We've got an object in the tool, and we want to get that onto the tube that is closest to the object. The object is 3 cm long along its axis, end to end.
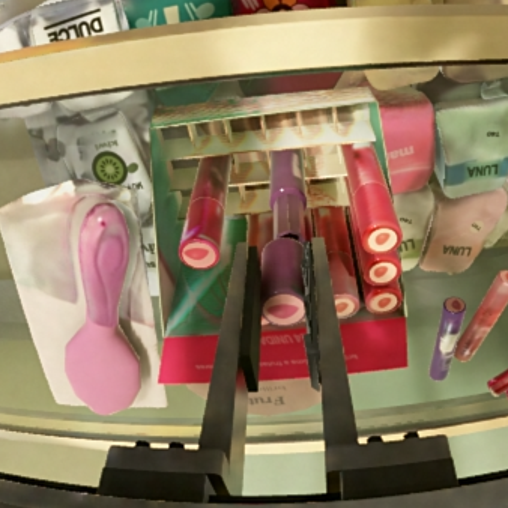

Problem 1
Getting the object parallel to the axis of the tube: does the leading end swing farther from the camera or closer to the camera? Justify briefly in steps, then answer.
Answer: If it were straight, the object would be seen about 41° from end-on
It's seen about 37° from end-on
Its rear end leans 41 - 37 = 4° closer to the camera, so its leading end points farther from the camera
=> closer
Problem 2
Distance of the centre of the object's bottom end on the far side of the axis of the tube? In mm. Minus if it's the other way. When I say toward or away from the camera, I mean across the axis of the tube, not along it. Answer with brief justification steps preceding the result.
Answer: Leading end at [284, 255], tube at [289, 242]
Gap along the axis ≈ 14.2 mm
Pushed straight on, it lands at [283, 231]
Its miss has a component of 11.0 px closer to the camera
Scale that way ≈ 1.91 px/mm
Offset = 11.0 / 1.91 = 5.8 mm
=> -5.8
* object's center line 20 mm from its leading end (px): [284, 289]
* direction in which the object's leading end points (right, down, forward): [0.03, -0.48, 0.88]
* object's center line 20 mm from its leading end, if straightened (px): [285, 293]
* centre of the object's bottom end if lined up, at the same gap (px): [290, 266]
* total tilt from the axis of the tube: 4°
